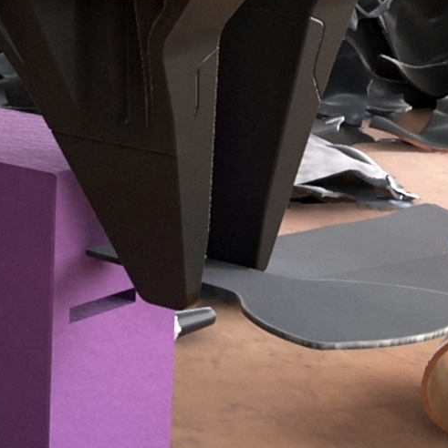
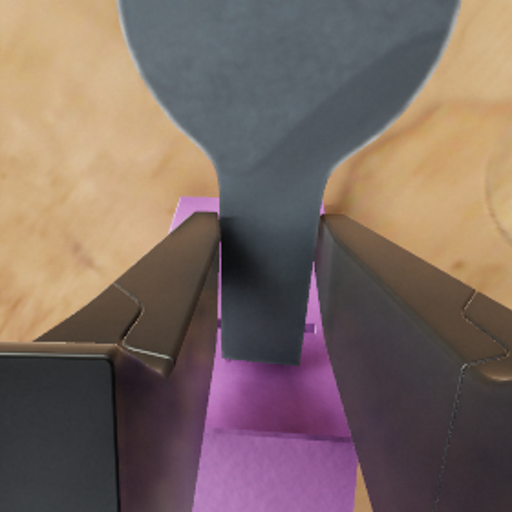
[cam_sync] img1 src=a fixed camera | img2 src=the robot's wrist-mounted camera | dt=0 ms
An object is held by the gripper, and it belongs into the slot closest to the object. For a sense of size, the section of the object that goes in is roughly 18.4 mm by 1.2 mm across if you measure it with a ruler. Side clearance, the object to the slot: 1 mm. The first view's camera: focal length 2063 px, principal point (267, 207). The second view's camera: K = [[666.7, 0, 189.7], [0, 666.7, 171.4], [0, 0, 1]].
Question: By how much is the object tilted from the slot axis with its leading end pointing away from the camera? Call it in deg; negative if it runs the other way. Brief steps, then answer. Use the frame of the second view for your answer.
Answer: If it were straight, the object would be seen about 52° from end-on
It's seen about 53° from end-on
Its back end leans 53 - 52 = 1° farther from the camera, so its leading end points closer to the camera
Final answer: -1

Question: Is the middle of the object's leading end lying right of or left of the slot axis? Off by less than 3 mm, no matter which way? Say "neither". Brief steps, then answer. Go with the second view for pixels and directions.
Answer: Leading end at (260, 360), slot at (262, 325)
Gap along the axis ≈ 0.7 mm
Pushed straight in, it lands at (260, 363)
Its miss has a component of 1.2 px left
Scale that way ≈ 5.43 px/mm
Offset = 1.2 / 5.43 = 0.2 mm
Final answer: neither

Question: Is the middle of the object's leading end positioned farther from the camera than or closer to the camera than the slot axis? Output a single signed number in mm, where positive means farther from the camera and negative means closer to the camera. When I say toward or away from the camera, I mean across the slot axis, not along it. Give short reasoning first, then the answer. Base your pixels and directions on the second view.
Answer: The second view: leading end at (260, 360), slot at (262, 325)
The first view: leading end at (108, 247), slot at (103, 304)
Let g be the gap along the axis, d the offset away from the second view's camera, and s the offset to the right in the second view
s ≈ -0.2 mm
In the second view it looks -6.1 mm out along the axis: 0.81 g + 0.58 d = -6.1
In the first view it looks -10.8 mm across the axis (down is positive): 0.93 d + 0.36 s = -10.8
Solving: g = 0.7 mm, d = -11.5 mm
Final answer: -11.5

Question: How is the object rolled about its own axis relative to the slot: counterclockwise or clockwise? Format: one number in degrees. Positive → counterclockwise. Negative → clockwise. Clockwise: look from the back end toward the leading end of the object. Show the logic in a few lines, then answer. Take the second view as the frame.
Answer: Across its leading end, its midline runs from (221, 356) to (299, 365)
Matched to the slot, that would run from (221, 357) to (299, 363)
So it's rolled about 3° clockwise
Final answer: -3

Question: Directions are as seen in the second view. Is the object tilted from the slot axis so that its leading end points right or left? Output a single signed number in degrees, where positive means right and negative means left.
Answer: -2

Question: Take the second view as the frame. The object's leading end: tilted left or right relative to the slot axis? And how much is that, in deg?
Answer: Left, 2°

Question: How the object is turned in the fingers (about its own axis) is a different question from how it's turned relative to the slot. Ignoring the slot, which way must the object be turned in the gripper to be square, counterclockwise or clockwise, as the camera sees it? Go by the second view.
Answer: It must be turned counterclockwise in the gripper.
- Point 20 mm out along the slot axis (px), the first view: (188, 326)
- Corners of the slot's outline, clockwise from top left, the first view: (69, 308), (136, 286), (135, 302), (69, 324)
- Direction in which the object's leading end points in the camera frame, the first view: [-0.81, -0.19, 0.56]
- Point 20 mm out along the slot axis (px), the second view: (264, 233)
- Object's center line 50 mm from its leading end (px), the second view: (276, 84)
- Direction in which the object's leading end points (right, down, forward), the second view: [-0.01, 0.93, 0.37]
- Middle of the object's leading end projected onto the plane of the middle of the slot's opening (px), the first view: (105, 246)

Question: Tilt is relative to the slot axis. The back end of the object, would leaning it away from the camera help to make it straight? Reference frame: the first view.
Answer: Yes

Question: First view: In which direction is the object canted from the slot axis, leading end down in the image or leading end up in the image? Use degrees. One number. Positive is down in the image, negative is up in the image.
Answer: -1
